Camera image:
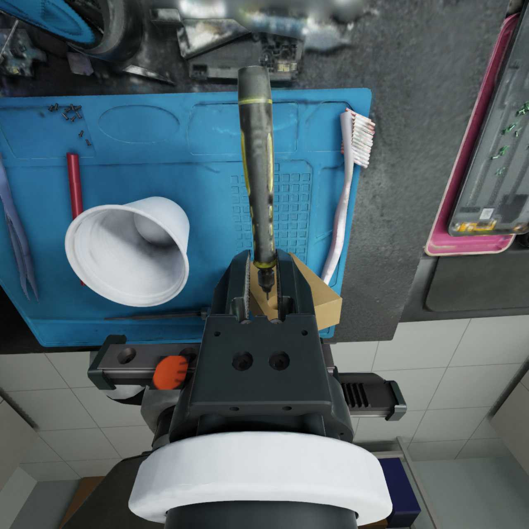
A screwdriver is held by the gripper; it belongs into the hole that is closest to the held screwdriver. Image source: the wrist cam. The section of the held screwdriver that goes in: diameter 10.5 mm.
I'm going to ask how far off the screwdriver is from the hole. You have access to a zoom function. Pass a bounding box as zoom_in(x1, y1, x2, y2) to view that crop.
zoom_in(210, 240, 310, 340)
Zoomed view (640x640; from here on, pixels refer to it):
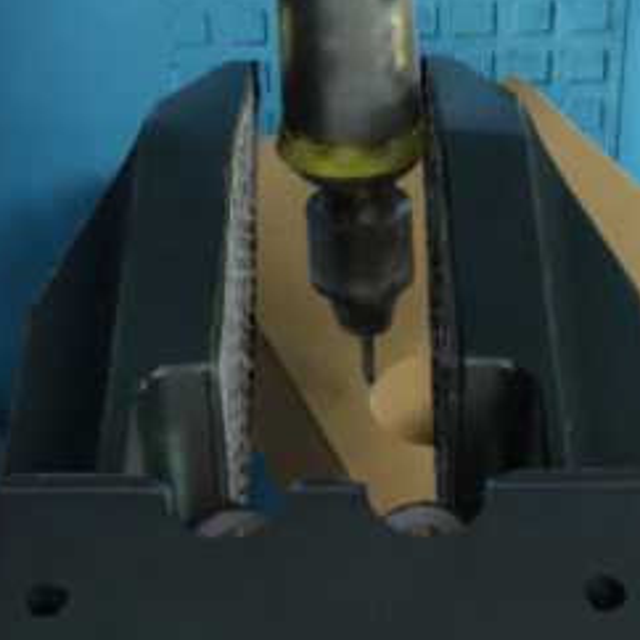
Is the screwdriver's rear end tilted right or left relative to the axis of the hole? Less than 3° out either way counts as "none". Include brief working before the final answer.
Leading end at (369, 383)
30 mm back along its center line: (352, 120)
If it were straight, that would be at (354, 132)
The difference has a component of 2.2 px left
At about 10.56 px/mm, that's 2.2 / 10.56 = 0.2 mm
Its rear end leans asin(0.2 / 30) = 0° that way
So: none
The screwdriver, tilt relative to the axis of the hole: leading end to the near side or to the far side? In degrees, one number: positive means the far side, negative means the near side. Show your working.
If it were straight, the screwdriver would be seen about 51° from end-on
It's seen about 56° from end-on
Its rear end leans 56 - 51 = 5° to the far side, so its leading end points to the near side
So: -5
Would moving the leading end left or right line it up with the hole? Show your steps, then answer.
Leading end at (369, 383), hole at (444, 397)
Gap along the axis ≈ 2.6 mm
Pushed straight in, it lands at (370, 403)
Its miss has a component of 73.3 px left
Scale that way ≈ 9.59 px/mm
Offset = 73.3 / 9.59 = 7.6 mm
So: right
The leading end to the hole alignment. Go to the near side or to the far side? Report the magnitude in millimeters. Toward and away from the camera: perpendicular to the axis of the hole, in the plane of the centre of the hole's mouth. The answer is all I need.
far side, 0.4 mm
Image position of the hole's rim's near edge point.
(447, 447)
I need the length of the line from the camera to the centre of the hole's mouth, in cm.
16.9 cm
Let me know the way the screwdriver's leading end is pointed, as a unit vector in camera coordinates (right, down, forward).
[0.06, 0.90, 0.44]
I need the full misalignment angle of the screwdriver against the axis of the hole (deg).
5°
